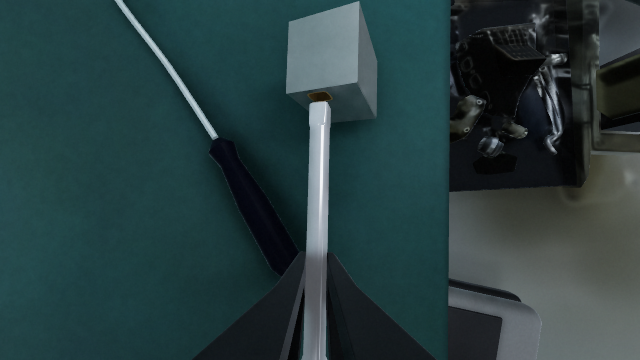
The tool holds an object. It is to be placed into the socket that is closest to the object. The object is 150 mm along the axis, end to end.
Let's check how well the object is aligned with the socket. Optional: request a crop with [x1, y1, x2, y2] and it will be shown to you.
[270, 60, 400, 190]
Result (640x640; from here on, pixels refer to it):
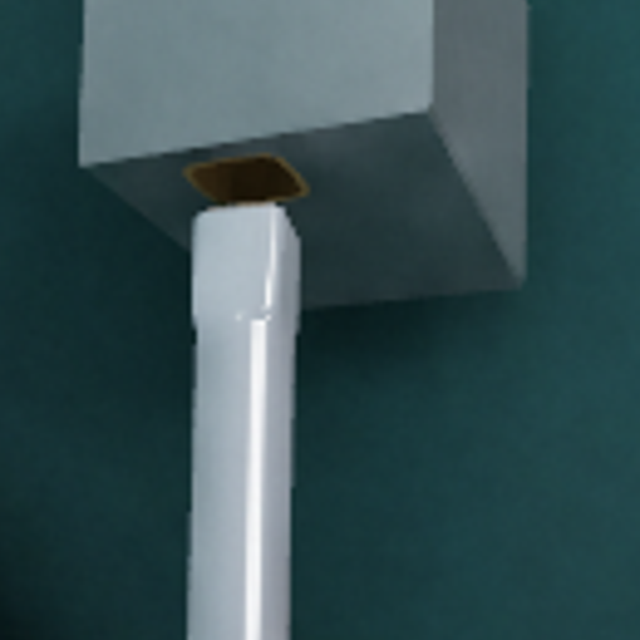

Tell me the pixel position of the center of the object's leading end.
[247, 220]

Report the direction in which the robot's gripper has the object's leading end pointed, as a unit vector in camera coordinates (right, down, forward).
[0.02, -0.99, 0.13]

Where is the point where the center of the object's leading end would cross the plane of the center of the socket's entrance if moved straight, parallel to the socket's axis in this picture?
[250, 149]

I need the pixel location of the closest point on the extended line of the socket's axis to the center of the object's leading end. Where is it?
[244, 248]

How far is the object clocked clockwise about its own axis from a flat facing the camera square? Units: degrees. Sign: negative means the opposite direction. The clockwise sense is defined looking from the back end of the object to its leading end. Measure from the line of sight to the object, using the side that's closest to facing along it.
-15.9

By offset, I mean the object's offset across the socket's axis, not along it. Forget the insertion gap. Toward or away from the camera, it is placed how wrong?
Too much toward the camera

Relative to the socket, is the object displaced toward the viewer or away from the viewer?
Toward the viewer

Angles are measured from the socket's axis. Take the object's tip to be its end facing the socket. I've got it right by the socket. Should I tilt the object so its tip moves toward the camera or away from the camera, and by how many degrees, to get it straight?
Tip toward the camera, 4.1°

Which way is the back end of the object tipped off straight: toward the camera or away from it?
The back end is tipped toward the camera.

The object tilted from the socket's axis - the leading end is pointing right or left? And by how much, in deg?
Left, 0.5°
